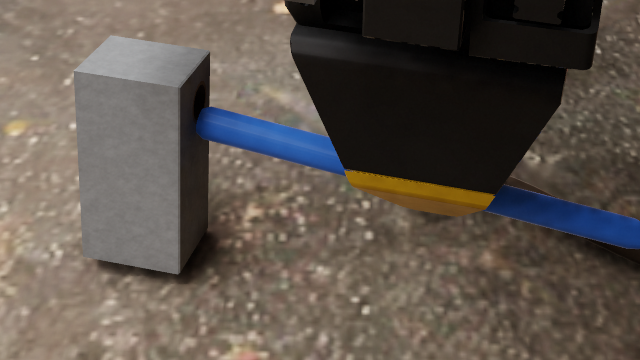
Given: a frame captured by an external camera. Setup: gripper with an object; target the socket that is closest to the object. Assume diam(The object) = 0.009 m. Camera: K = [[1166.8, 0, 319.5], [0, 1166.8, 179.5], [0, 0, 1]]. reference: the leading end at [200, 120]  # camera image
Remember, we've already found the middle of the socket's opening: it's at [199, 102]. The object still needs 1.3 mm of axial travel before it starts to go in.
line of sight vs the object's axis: 77 deg
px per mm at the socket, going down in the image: 3.7
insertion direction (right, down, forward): [-0.97, -0.16, 0.17]
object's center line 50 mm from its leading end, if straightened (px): [380, 150]
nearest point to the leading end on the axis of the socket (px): [203, 103]
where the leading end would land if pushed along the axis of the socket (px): [195, 120]

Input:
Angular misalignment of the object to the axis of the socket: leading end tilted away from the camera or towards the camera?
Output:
towards

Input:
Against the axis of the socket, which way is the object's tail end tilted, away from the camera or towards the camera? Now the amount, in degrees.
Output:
away, 3 deg
